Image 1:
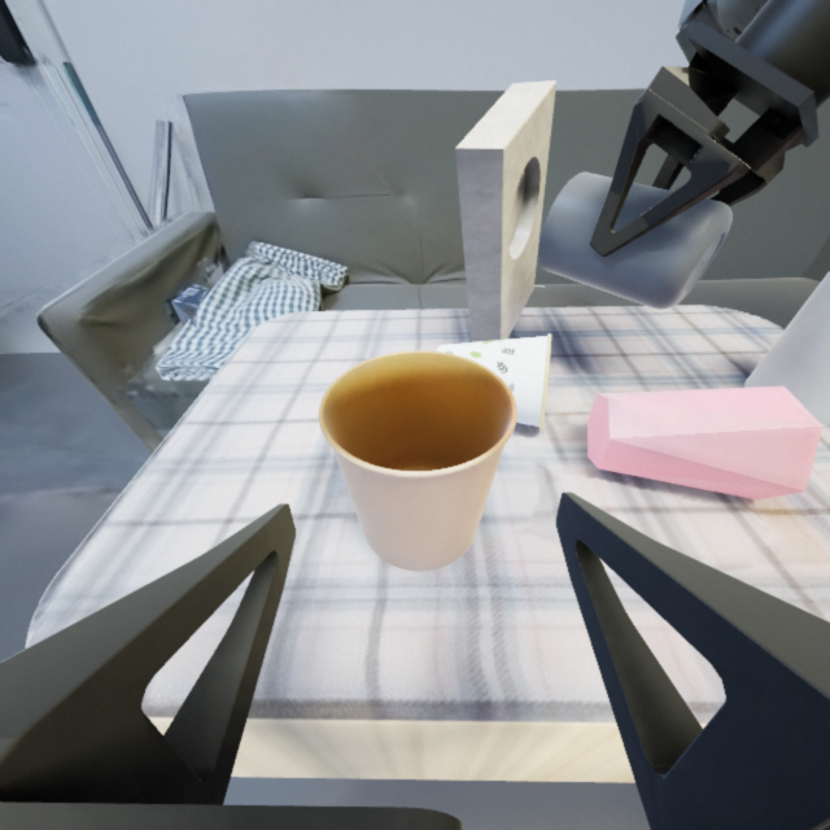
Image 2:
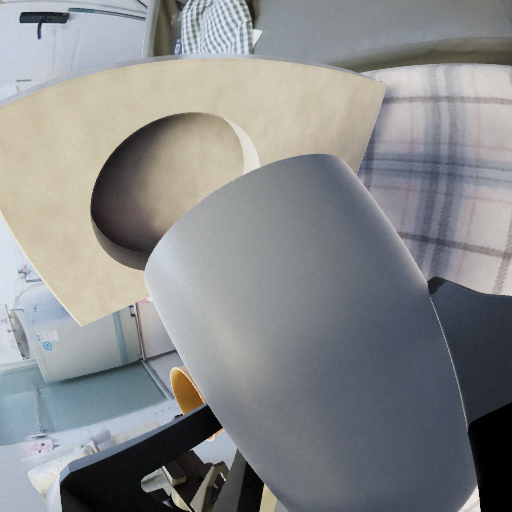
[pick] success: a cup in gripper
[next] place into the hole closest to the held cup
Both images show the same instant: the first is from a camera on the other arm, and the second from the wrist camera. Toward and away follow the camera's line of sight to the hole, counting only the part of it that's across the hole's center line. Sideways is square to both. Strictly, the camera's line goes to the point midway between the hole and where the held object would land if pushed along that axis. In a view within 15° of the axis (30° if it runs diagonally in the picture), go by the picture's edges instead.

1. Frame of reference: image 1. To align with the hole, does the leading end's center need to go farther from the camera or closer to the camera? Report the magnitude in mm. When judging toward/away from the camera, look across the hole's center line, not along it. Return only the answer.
9.4 mm closer

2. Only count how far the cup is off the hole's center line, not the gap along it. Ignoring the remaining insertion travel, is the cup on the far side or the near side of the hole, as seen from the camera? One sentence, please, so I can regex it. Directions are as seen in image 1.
It is on the far side.

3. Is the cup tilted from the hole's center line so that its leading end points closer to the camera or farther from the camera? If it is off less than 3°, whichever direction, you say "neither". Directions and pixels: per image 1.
Farther

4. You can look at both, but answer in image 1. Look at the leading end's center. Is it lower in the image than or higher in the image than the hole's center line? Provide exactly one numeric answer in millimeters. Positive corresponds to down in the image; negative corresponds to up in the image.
7.0

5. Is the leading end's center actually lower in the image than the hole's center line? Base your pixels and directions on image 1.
Yes

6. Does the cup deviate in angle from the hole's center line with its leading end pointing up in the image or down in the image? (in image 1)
Up
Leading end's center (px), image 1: [565, 224]
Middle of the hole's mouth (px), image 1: [524, 211]
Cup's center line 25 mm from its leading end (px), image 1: [593, 233]
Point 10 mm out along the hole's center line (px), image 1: [536, 212]
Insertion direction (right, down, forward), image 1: [-0.86, -0.32, 0.40]
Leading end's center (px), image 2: [254, 238]
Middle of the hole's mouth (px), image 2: [183, 203]
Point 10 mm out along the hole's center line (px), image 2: [193, 218]
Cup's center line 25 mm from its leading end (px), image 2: [295, 306]
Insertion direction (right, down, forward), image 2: [-0.56, -0.66, 0.50]
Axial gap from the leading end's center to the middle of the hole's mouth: 33.1 mm
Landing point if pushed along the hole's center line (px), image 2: [208, 187]
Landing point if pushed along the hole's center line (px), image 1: [525, 221]
